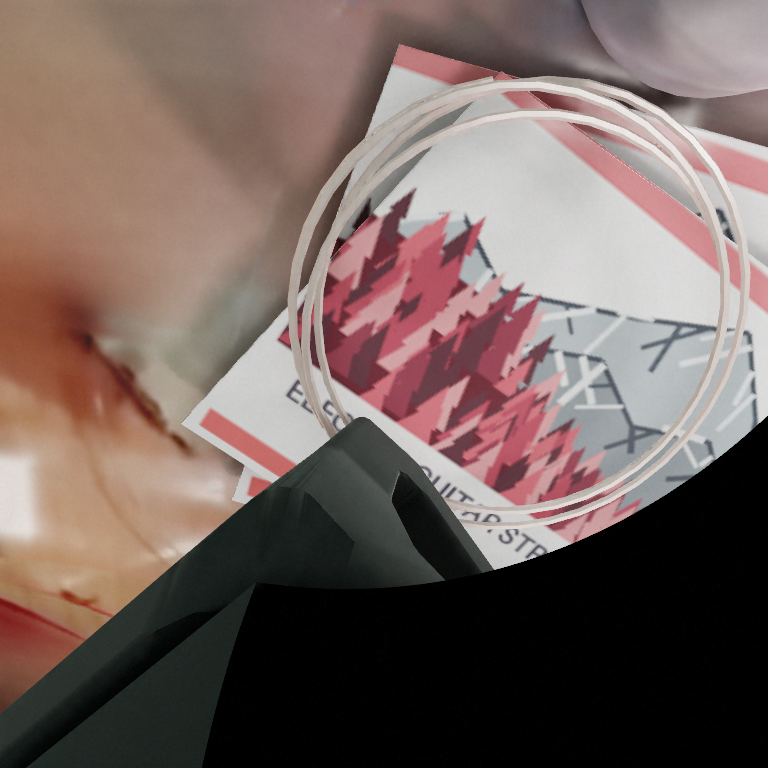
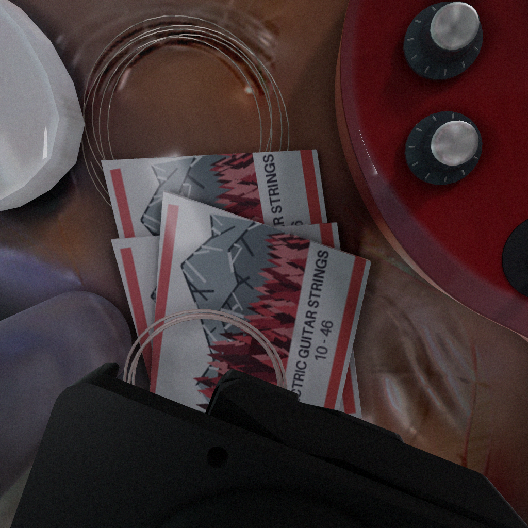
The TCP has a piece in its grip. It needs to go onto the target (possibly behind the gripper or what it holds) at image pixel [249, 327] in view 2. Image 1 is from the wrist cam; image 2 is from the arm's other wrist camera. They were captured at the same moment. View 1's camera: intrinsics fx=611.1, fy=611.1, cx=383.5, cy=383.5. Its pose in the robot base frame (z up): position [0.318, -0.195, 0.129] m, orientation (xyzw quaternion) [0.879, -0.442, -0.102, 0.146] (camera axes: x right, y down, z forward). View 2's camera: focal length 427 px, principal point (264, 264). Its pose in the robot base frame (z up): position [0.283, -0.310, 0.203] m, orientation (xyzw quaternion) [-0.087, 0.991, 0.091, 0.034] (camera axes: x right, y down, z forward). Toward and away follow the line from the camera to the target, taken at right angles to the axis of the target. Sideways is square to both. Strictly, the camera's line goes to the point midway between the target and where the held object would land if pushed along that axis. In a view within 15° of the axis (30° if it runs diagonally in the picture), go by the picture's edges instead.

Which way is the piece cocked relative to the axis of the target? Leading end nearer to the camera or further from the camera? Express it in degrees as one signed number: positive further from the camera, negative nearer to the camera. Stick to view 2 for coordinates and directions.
1.3
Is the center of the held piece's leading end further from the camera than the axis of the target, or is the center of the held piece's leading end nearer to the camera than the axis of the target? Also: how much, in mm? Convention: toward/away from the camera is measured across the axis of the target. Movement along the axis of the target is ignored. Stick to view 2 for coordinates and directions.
24.2 mm further
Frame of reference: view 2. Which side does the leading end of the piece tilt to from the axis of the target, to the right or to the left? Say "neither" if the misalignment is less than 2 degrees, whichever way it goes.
neither
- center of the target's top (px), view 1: (532, 403)
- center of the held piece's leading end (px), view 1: (513, 319)
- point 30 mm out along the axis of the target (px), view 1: (565, 474)
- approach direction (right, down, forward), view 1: [0.05, -0.35, 0.94]
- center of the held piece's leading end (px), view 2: (202, 388)
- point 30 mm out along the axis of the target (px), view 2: (240, 351)
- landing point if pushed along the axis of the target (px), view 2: (214, 364)
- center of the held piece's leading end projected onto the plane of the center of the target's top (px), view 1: (493, 287)
